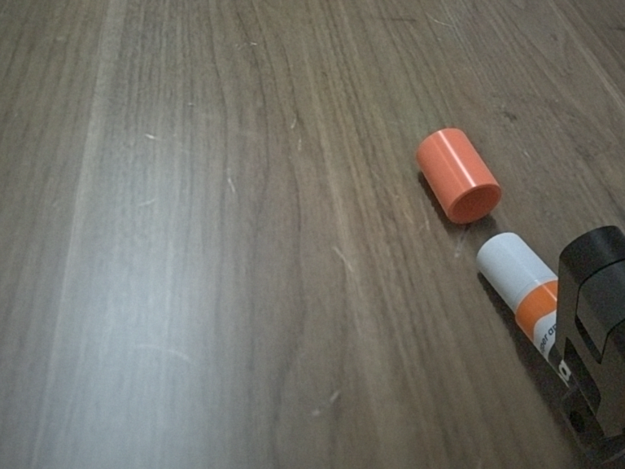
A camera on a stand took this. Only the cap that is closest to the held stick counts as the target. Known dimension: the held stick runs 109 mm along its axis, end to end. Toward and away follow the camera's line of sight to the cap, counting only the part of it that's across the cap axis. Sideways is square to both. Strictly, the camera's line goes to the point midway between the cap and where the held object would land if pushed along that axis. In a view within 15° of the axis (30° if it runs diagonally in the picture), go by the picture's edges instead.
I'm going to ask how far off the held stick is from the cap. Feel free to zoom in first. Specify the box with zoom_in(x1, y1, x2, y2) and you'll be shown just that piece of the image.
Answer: zoom_in(400, 170, 620, 390)
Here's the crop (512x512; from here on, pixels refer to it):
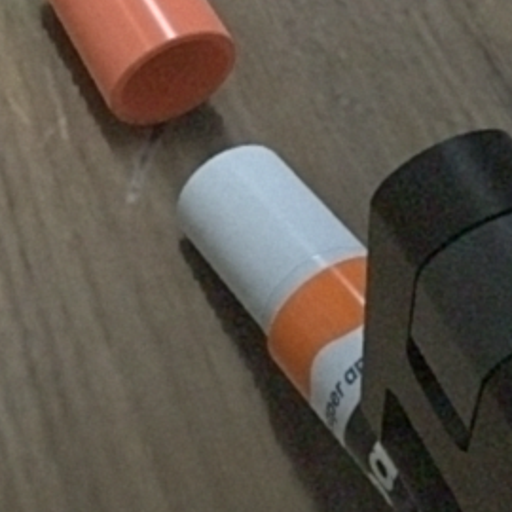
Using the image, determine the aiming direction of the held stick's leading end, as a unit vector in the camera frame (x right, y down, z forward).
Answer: [-0.30, -0.58, 0.76]
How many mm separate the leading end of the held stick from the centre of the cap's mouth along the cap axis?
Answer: 23.5 mm
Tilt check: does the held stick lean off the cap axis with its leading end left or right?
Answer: left
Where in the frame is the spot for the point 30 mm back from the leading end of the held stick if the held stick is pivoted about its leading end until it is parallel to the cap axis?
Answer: x=315, y=334
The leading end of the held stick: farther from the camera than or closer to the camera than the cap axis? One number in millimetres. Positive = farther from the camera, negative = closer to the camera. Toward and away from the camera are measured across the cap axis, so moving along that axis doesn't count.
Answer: 3.3
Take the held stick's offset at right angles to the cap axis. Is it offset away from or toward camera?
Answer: Away
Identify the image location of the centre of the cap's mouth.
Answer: x=174, y=80
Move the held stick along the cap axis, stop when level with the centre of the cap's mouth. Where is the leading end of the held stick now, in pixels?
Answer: x=168, y=94
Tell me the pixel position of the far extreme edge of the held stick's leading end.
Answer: x=249, y=222
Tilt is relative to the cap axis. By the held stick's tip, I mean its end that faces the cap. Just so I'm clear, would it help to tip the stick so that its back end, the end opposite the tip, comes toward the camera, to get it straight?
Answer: No
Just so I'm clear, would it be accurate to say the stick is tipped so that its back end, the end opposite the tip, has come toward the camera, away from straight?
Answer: Yes
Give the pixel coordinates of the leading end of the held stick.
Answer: x=228, y=192
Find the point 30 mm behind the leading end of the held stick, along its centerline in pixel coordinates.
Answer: x=328, y=305
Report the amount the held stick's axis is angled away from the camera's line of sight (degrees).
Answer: 52°
